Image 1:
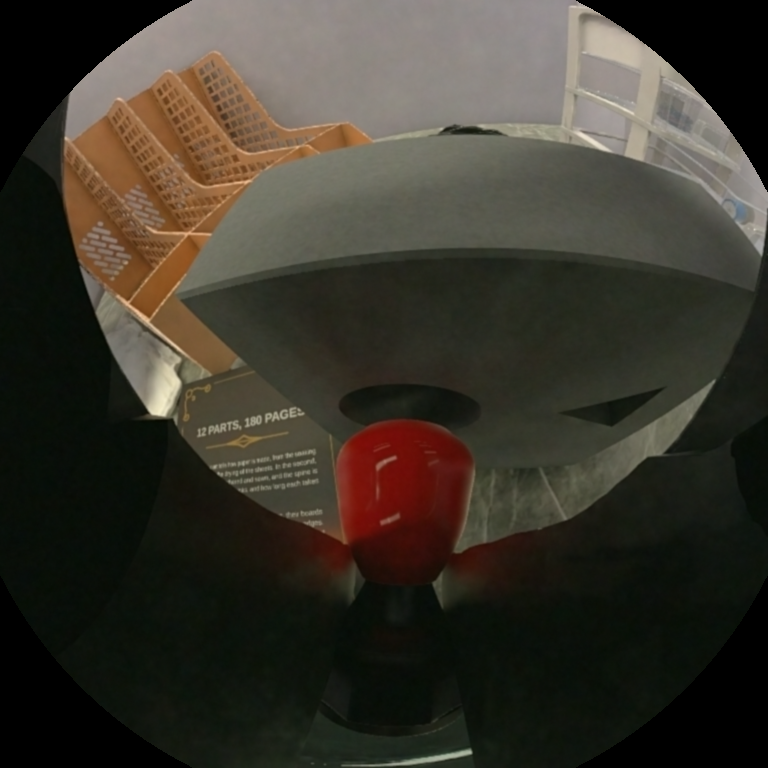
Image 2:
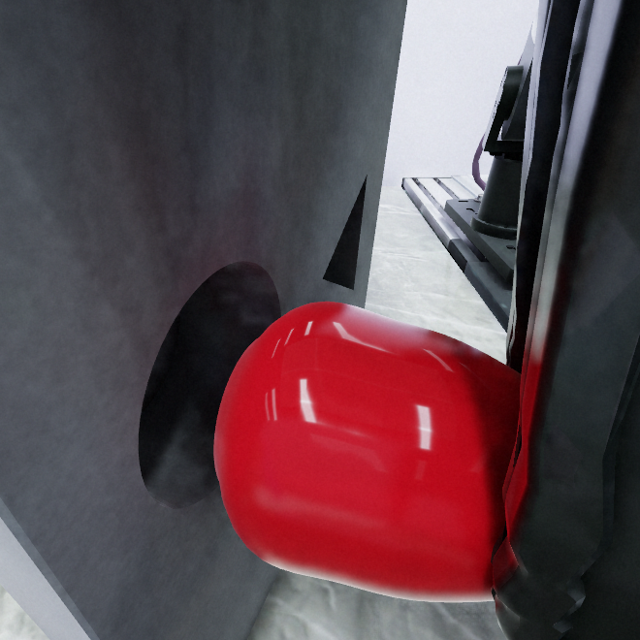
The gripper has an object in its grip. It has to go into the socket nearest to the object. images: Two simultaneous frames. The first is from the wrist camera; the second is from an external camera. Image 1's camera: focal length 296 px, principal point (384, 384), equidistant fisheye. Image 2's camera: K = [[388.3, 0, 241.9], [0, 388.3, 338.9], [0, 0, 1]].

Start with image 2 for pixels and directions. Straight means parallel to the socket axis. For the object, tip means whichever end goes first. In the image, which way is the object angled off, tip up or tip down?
Tip down

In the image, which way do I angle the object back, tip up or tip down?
Tip up

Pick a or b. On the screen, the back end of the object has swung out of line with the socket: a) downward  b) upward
b

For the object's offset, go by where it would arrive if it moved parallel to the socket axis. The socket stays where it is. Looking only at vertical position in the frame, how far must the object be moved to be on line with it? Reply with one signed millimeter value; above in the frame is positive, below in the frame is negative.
+2.5 mm

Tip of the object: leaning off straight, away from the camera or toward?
Away

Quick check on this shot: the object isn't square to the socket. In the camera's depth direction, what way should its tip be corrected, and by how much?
Toward the camera, 3°

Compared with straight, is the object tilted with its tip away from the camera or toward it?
It's tilted with its tip away from the camera.

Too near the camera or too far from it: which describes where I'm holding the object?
Too far from it.

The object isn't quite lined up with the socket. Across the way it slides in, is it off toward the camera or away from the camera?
away

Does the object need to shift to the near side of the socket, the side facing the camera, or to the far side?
near
